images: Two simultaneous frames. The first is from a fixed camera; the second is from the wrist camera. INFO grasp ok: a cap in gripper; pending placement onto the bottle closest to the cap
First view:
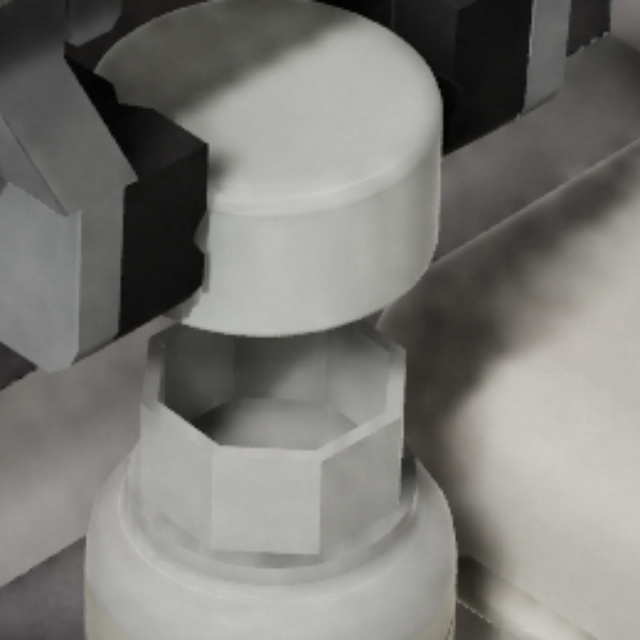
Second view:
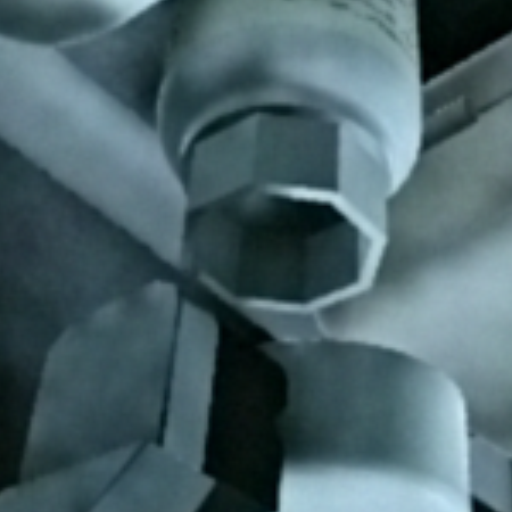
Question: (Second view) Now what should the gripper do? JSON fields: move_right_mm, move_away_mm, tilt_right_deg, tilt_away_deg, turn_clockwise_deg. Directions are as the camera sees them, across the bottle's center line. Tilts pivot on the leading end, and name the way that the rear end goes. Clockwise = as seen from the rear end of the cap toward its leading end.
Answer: {"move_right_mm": -5.2, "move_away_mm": -1.7, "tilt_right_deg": 0, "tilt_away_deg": 0, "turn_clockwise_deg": 0}
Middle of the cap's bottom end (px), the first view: [262, 230]
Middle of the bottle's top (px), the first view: [274, 376]
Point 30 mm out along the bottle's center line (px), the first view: [280, 97]
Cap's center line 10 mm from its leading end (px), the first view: [263, 134]
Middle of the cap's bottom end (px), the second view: [322, 413]
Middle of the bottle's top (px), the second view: [280, 252]
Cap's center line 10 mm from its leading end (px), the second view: [319, 499]
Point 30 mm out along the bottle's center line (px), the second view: [266, 488]
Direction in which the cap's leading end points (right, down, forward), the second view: [0.02, -0.67, 0.74]
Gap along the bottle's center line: 20.1 mm
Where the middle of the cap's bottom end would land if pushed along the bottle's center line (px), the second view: [326, 262]
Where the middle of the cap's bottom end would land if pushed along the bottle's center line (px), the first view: [259, 415]
